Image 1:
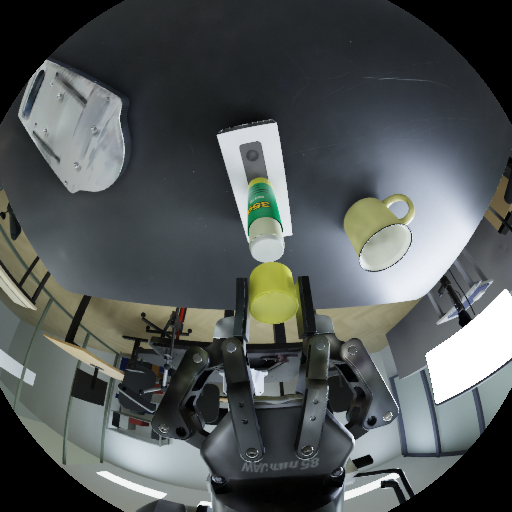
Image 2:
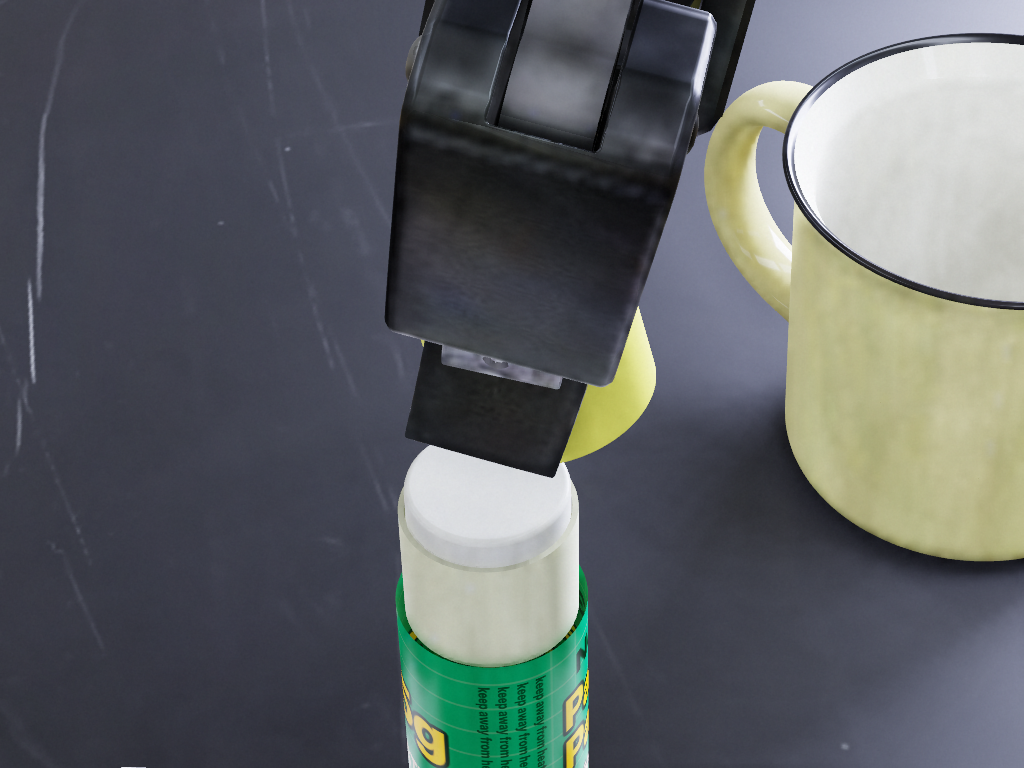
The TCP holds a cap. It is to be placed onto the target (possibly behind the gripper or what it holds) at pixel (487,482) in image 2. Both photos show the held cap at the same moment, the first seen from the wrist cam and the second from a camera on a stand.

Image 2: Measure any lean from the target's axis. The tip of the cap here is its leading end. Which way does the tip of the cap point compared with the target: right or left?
Right

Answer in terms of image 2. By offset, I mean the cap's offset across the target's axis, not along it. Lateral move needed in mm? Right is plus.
-10 mm

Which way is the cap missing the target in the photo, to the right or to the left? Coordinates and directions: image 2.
It's missing it to the right.

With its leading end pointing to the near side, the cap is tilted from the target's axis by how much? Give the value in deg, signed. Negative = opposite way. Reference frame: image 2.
2

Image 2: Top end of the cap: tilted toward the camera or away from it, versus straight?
Away

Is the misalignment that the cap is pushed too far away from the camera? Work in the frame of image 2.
No

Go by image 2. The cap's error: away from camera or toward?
Toward the camera.
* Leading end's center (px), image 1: (271, 279)
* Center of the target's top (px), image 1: (267, 251)
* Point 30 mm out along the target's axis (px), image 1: (271, 283)
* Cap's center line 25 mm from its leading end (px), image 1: (273, 304)
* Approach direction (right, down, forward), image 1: [-0.03, -0.69, 0.72]
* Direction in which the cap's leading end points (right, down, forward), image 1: [0.00, -0.52, 0.85]
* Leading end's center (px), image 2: (551, 392)
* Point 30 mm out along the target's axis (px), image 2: (480, 330)
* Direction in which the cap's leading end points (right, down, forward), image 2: [0.24, 0.73, 0.64]
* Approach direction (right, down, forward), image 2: [0.02, 0.73, 0.68]
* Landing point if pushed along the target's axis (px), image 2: (553, 485)
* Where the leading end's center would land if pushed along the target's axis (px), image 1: (269, 260)

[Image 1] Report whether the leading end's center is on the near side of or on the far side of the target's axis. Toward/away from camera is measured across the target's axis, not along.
Far side

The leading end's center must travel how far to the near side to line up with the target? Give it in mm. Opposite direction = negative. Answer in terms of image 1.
10
